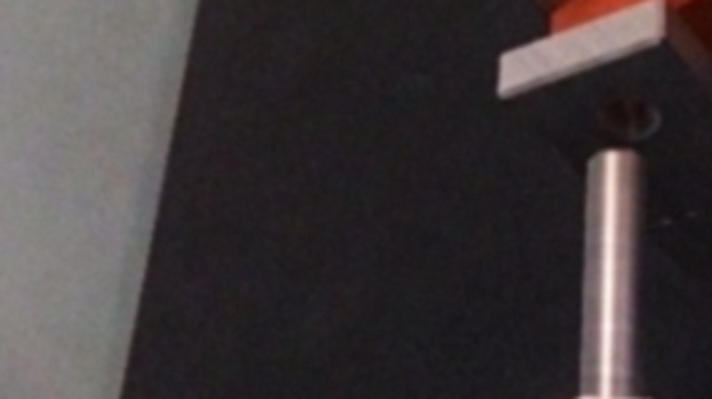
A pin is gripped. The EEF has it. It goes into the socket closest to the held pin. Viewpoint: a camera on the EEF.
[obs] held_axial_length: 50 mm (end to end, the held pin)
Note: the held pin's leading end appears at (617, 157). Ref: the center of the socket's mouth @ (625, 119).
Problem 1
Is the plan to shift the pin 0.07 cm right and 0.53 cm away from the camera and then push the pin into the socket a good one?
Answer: No. Tilt the pin's rear end 7° toward the camera, pivoting on its leading end. Then make that move, and slide it straight in.
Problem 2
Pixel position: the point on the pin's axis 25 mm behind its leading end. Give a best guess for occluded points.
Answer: (611, 388)
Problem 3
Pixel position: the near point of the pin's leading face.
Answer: (618, 143)
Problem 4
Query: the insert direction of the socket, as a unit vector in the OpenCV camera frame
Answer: [0.03, -0.90, 0.43]
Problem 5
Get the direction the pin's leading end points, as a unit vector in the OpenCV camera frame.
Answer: [0.02, -0.94, 0.33]
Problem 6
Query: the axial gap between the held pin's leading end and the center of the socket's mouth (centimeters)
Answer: 0.86 cm
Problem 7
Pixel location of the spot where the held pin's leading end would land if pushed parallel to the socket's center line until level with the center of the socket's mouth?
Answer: (619, 88)
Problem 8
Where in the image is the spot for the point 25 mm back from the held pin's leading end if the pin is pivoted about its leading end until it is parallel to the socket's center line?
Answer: (611, 377)
